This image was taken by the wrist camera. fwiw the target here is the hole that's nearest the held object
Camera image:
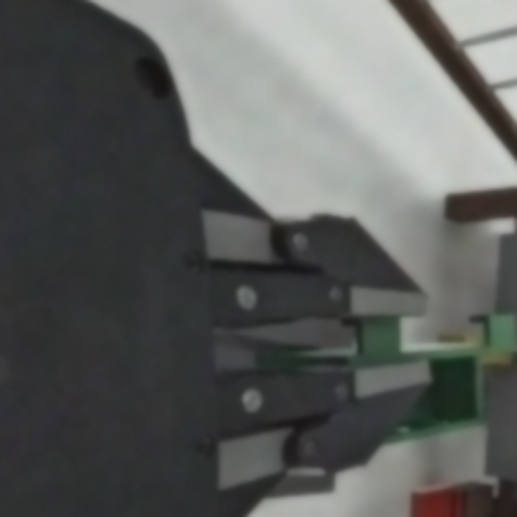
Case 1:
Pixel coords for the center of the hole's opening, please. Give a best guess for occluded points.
(217, 387)
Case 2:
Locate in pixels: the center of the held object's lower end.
(356, 391)
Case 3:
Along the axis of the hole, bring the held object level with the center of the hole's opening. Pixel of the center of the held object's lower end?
(303, 388)
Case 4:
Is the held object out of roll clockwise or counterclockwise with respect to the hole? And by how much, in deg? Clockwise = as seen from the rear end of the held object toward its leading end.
counterclockwise, 11 degrees
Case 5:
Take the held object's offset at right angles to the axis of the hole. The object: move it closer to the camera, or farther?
Closer
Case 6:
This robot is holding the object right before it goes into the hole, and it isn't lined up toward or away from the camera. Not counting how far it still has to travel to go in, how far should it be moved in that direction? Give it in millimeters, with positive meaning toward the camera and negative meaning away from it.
+30 mm
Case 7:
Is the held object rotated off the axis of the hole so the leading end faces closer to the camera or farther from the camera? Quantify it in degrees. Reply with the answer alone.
farther, 10 degrees
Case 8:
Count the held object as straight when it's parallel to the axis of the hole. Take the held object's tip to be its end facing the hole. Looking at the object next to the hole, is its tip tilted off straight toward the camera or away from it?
Its tip is tilted off away from the camera.
